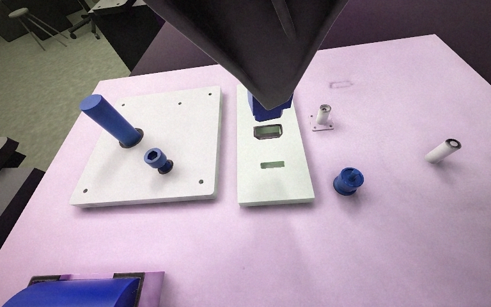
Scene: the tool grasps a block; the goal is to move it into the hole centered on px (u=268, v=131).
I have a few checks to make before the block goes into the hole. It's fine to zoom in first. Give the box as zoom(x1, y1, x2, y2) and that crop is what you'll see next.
zoom(230, 80, 330, 180)
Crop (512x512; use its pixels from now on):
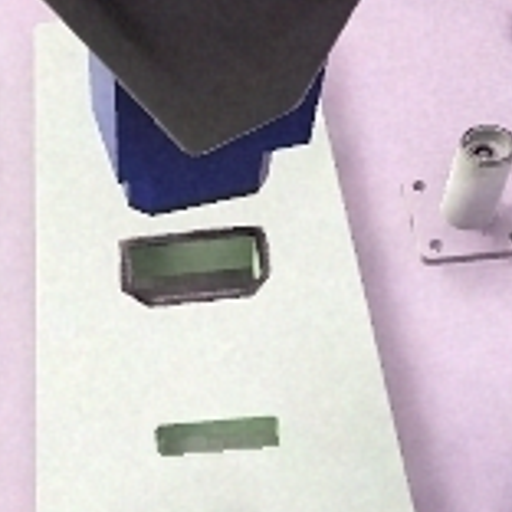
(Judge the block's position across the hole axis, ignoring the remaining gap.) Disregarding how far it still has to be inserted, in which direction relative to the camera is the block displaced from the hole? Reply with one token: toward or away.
toward
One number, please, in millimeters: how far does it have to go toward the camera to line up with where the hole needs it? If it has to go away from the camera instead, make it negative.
-13.6 mm
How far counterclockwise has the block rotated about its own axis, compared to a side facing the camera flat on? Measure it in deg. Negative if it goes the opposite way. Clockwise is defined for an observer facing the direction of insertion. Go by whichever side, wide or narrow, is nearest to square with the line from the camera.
20
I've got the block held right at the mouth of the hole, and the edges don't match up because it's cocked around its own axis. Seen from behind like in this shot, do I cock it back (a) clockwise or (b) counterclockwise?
a
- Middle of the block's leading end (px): (194, 180)
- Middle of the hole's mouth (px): (194, 266)
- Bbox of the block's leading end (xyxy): [118, 142, 268, 216]
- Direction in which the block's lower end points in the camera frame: [0.06, 0.52, 0.85]
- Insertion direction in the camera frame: [0.13, 0.51, 0.85]
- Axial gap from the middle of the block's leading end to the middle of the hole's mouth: 33.9 mm
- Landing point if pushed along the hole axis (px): (200, 340)
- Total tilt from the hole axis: 4°
